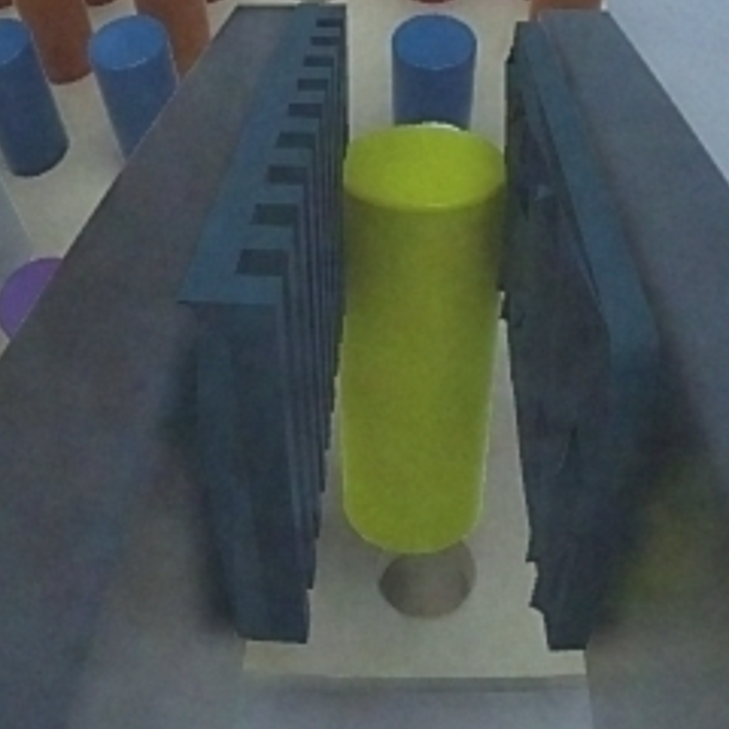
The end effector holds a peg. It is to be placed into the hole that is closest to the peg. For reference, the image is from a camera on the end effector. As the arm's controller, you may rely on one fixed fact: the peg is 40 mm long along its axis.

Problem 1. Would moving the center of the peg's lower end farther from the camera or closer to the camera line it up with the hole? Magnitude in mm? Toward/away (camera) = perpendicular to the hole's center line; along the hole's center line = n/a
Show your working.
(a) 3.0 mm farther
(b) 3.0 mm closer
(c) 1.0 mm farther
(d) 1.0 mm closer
Lower end at (413, 503), hole at (424, 570)
Gap along the axis ≈ 36.6 mm
Pushed straight in, it lands at (411, 590)
Its miss has a component of 19.9 px closer to the camera
Scale that way ≈ 6.63 px/mm
Offset = 19.9 / 6.63 = 3.0 mm
Final answer: a

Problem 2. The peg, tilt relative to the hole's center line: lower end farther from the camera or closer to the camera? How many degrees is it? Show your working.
If it were straight, the peg would be seen about 20° from end-on
It's seen about 42° from end-on
Its upper end leans 42 - 20 = 22° farther from the camera, so its lower end points closer to the camera
Final answer: Closer, 22°
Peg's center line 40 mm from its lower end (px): (421, 163)
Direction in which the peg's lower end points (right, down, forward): [-0.01, 0.90, 0.44]
